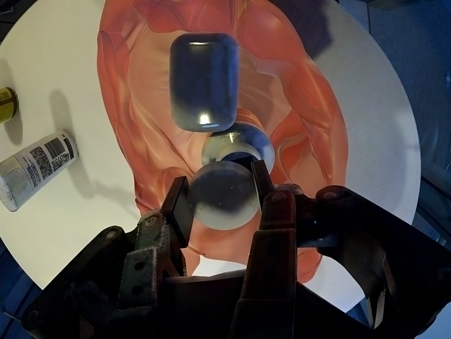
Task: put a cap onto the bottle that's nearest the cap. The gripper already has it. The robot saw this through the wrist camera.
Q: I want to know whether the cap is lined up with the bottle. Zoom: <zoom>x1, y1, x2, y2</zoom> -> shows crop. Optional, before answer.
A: <zoom>170, 120, 290, 240</zoom>
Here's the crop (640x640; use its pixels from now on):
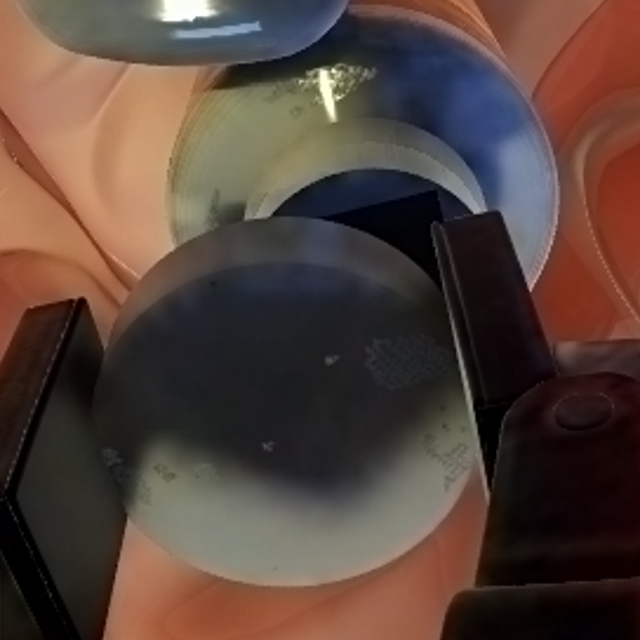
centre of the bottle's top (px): (371, 285)
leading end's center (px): (286, 384)
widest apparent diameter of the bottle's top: 254 px
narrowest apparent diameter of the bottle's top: 223 px
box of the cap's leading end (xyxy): [105, 216, 466, 527]
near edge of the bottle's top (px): (368, 166)
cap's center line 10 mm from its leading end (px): (285, 435)
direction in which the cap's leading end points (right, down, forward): [0.00, -0.43, 0.90]
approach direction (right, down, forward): [0.01, -0.44, 0.90]
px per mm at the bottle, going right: 8.1
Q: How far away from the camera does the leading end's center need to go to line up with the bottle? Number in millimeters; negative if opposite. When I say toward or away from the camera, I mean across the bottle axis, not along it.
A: -0.9
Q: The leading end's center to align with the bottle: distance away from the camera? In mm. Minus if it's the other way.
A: -0.9
